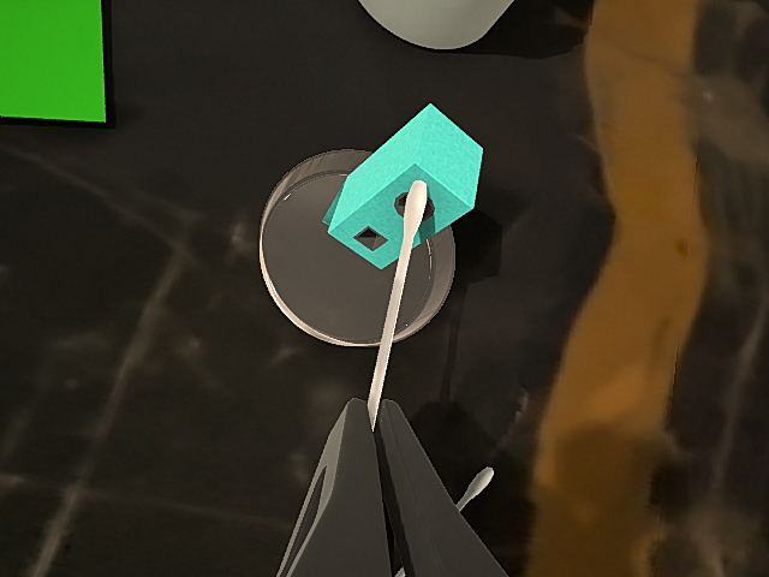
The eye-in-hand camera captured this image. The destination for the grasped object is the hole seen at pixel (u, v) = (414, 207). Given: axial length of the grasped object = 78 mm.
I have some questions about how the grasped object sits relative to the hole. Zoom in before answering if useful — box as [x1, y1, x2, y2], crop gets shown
[360, 90, 560, 290]
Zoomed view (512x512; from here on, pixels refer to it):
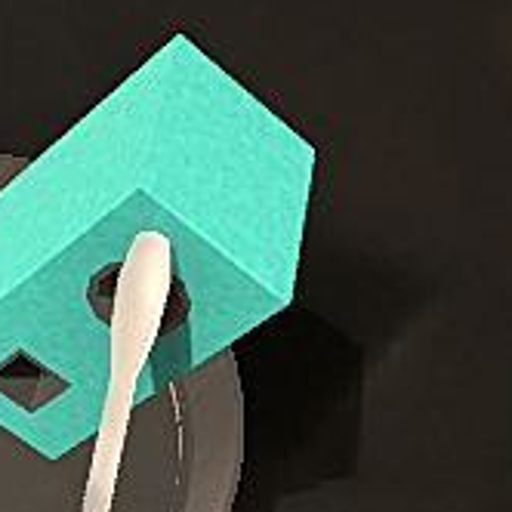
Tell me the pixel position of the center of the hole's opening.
(138, 299)
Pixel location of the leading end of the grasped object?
(154, 231)
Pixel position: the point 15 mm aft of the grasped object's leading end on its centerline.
(125, 369)
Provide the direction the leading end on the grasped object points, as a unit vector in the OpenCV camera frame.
[0.20, -0.91, 0.37]
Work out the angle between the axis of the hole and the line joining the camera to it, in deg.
44.6
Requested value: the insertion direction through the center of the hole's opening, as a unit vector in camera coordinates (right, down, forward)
[0.20, -0.77, 0.61]
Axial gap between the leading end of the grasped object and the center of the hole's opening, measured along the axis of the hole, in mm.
0.1 mm
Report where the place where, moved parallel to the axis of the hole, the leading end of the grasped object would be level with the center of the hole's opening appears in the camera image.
(154, 230)
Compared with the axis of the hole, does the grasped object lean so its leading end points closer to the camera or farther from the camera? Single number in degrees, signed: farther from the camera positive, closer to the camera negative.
-15.8
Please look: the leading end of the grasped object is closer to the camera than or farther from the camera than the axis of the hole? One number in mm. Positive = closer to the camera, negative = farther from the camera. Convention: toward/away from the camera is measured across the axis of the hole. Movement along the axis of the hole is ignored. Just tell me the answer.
9.5
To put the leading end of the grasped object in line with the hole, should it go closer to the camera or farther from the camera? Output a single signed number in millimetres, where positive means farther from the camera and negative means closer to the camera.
9.5
